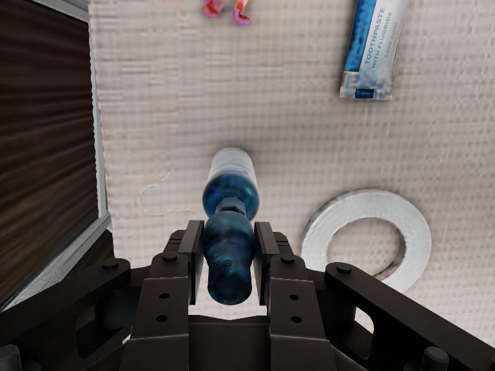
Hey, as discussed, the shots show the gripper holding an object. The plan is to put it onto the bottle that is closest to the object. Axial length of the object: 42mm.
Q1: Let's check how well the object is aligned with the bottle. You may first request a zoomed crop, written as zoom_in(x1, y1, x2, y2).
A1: zoom_in(110, 160, 280, 330)
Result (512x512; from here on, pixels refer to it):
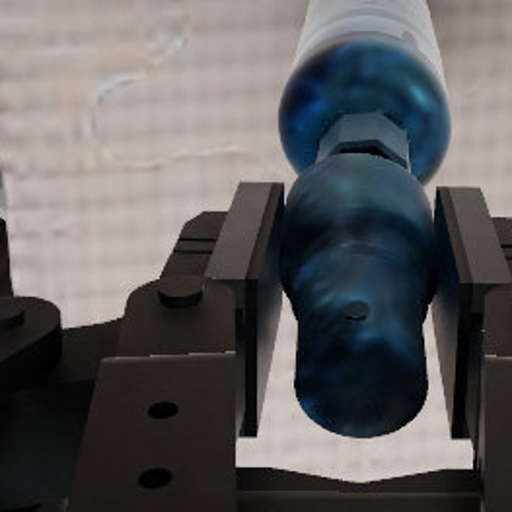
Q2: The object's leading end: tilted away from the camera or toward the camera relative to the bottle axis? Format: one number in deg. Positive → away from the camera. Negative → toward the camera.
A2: -8
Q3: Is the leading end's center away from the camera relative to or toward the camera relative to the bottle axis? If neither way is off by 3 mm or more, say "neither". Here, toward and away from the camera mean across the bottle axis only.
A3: Toward
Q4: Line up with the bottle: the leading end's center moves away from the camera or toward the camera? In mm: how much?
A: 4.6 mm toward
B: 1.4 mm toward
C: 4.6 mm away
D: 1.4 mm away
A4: C
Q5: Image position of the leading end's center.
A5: (358, 214)
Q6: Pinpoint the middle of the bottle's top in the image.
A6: (362, 185)
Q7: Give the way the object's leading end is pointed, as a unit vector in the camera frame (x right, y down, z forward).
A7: [-0.03, -0.41, 0.91]
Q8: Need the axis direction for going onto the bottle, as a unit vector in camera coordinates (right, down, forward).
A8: [-0.03, -0.29, 0.96]
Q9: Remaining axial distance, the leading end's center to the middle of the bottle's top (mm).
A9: 23.3 mm
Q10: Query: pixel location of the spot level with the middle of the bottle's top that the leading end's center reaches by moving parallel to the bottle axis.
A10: (361, 162)
